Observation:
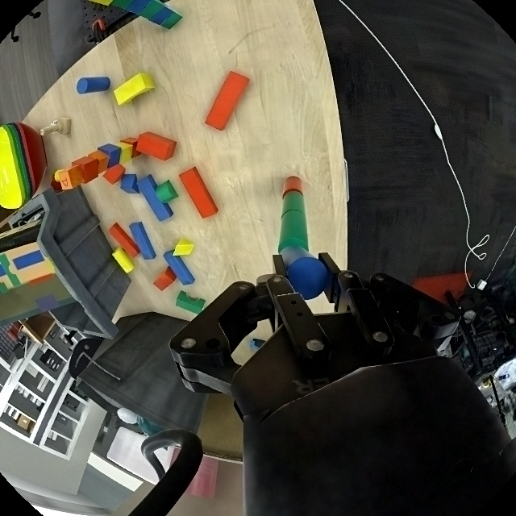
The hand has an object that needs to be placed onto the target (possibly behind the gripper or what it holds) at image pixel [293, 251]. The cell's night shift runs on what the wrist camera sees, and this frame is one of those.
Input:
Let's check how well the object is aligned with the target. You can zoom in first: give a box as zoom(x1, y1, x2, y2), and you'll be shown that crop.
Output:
zoom(240, 190, 380, 330)
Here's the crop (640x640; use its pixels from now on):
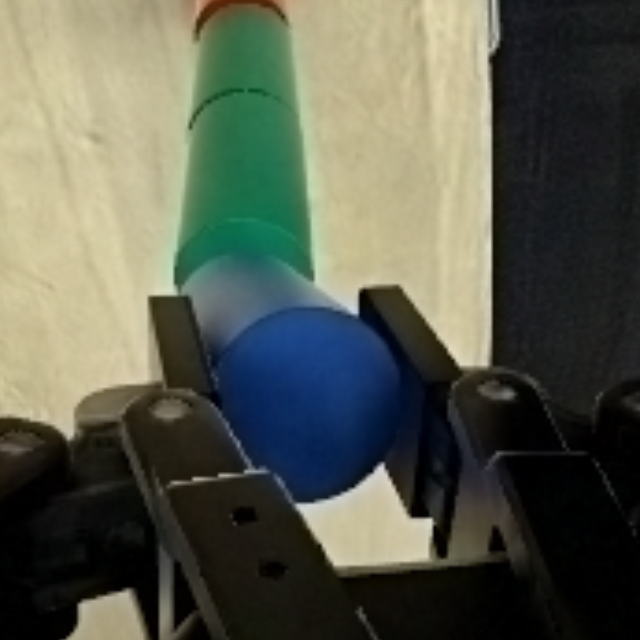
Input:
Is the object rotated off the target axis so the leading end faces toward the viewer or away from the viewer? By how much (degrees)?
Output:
away, 27 degrees
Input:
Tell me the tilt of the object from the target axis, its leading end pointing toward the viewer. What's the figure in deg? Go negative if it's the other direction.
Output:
-27
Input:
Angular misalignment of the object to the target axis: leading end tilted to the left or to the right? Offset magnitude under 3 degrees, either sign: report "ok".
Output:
left
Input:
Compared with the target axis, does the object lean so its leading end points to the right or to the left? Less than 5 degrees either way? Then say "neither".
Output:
left
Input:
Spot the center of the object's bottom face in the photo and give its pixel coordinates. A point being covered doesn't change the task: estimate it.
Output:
[244, 326]
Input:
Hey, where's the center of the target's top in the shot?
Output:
[243, 279]
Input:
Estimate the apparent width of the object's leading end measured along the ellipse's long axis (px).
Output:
150 px
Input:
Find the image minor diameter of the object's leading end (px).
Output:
144 px
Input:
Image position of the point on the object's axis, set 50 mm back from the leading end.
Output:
[293, 391]
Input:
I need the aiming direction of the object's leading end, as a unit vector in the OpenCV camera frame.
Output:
[0.00, -0.18, 0.98]
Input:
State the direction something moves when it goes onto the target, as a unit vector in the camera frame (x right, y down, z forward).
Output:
[0.14, -0.60, 0.79]
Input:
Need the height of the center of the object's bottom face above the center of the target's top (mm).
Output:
15.3 mm
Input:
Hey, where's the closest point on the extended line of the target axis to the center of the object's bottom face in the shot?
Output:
[242, 324]
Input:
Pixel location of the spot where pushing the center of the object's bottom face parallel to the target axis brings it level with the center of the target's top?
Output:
[245, 280]
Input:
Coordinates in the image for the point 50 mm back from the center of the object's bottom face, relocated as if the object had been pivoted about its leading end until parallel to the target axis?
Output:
[235, 516]
